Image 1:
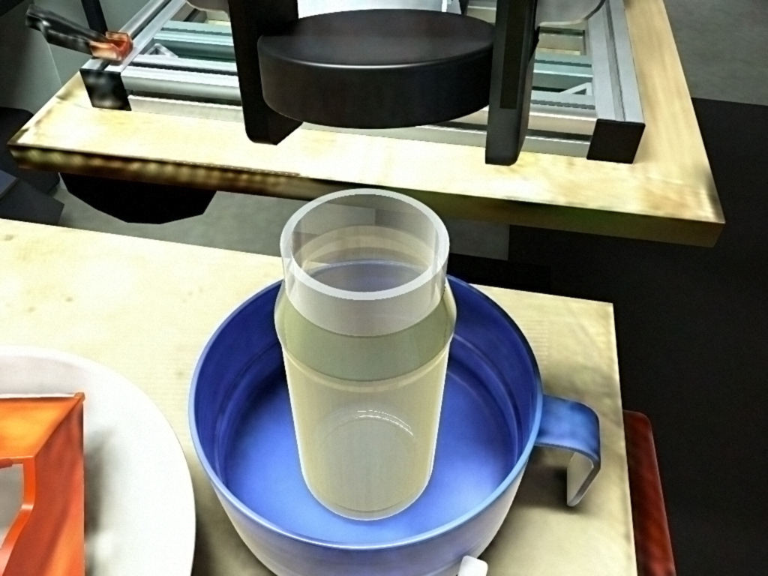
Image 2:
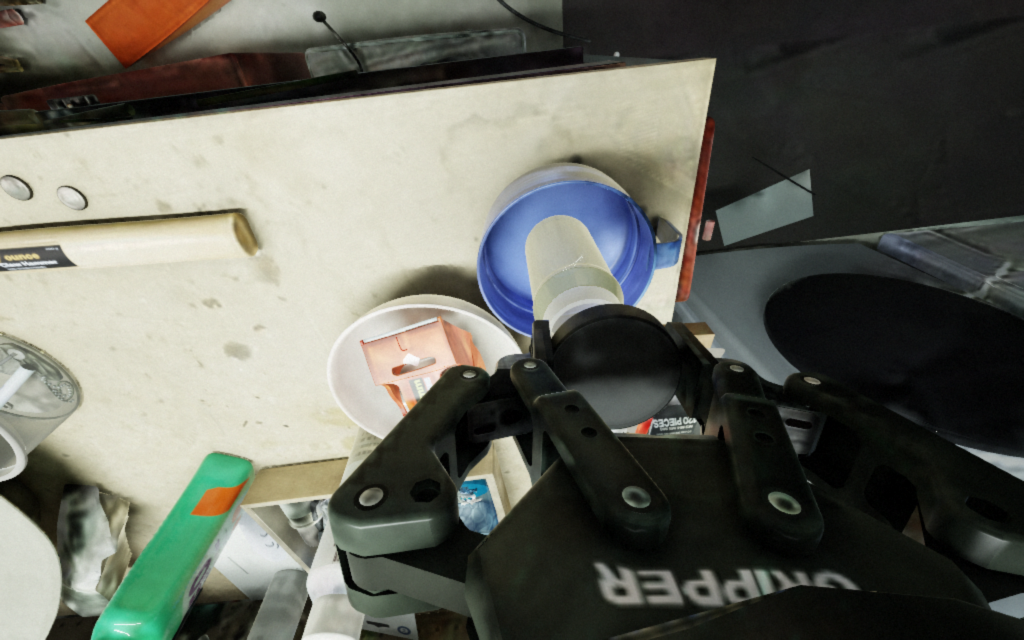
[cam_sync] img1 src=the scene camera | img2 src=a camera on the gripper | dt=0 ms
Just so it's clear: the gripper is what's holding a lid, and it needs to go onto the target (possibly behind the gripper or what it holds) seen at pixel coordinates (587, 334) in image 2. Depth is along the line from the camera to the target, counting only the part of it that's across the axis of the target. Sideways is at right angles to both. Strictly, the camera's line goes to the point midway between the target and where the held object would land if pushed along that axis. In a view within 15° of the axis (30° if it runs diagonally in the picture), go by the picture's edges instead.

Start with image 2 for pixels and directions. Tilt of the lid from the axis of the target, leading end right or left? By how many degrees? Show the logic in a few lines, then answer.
Leading end at (608, 361)
10 mm back along its center line: (613, 375)
If it were straight, that would be at (614, 379)
The difference has a component of 0.4 px left
At about 2.74 px/mm, that's 0.4 / 2.74 = 0.1 mm
Its tail end leans asin(0.1 / 10) = 1° that way, so its leading end points right
Final answer: right, 1 degree

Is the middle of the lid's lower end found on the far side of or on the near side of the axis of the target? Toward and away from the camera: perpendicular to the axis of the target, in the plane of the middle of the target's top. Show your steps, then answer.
Image 2: leading end at (608, 361), target at (587, 334)
Image 1: leading end at (381, 88), target at (365, 239)
Let g be the gap along the axis, d the offset away from image 2's camera, and s the offset to the right in image 2
s ≈ 4.5 mm
In image 2 it looks 12.7 mm out along the axis: 0.63 g + 0.78 d - 0.01 s = 12.7
In image 1 it looks 32.1 mm out along the axis: 0.76 g - 0.65 d + 0.05 s = 32.1
Solving: g = 33.1 mm, d = -10.4 mm
Final answer: near side

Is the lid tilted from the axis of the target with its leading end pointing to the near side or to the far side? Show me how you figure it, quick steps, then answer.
If it were straight, the lid would be seen about 44° from end-on
It's seen about 32° from end-on
Its tail end leans 44 - 32 = 12° to the near side, so its leading end points to the far side
Final answer: far side

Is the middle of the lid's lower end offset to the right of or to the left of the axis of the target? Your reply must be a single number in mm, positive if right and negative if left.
4.5
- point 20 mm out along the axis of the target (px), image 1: (364, 169)
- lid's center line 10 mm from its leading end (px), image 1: (379, 39)
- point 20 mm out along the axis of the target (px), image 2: (596, 361)
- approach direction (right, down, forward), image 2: [-0.04, -0.57, 0.82]
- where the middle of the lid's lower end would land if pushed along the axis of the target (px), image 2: (590, 314)
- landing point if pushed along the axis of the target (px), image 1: (379, 210)

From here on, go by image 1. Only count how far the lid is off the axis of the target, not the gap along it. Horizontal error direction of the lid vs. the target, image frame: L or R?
R

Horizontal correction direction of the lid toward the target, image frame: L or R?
L

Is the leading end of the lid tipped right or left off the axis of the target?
right

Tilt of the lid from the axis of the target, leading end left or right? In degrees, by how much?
right, 2 degrees
